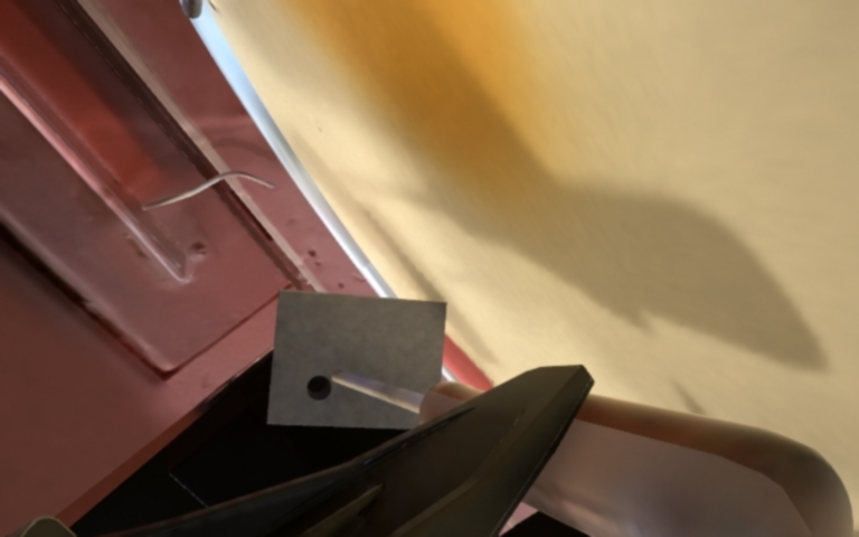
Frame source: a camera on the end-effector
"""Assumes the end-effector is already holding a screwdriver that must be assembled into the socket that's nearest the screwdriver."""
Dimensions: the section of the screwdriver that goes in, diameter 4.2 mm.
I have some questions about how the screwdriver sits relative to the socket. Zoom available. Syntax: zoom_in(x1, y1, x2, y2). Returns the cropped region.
zoom_in(290, 320, 410, 440)
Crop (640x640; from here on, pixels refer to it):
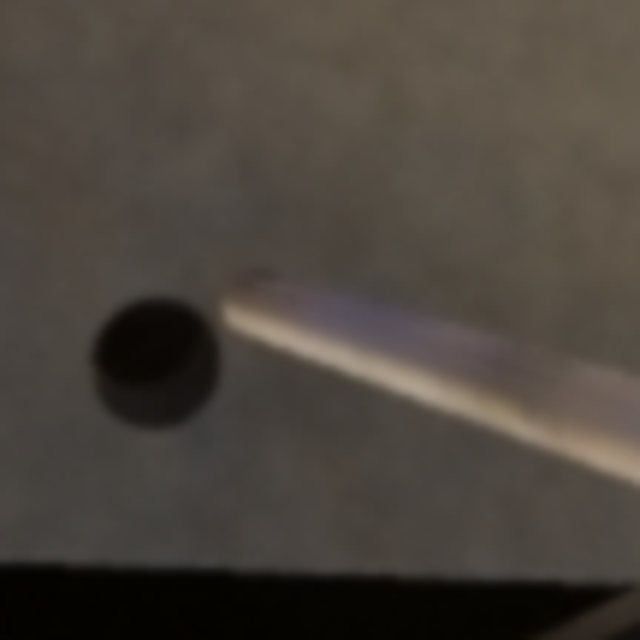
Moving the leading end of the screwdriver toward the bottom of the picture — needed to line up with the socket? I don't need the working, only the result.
Yes
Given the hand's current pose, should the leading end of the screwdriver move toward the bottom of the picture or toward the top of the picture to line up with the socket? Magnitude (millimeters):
5.7 mm down
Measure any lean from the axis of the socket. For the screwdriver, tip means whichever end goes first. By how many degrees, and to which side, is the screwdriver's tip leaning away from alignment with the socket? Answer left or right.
14.1 degrees, left
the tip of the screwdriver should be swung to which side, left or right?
right
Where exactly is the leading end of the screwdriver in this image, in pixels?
[253, 300]
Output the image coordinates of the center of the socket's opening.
[155, 363]
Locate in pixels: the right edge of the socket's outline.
[221, 361]
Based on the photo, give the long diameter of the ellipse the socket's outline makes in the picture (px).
134
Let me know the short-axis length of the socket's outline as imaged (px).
128
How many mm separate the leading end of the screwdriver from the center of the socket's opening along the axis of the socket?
Unclear from nearly end-on: roughly 3 to 28 mm. A side view would settle it.
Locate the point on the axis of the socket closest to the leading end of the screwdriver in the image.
[168, 395]
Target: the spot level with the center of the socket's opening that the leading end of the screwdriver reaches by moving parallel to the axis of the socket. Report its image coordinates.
[234, 275]
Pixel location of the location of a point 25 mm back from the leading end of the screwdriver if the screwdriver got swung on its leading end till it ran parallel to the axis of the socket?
[290, 352]
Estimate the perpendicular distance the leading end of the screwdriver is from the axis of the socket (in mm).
7.6
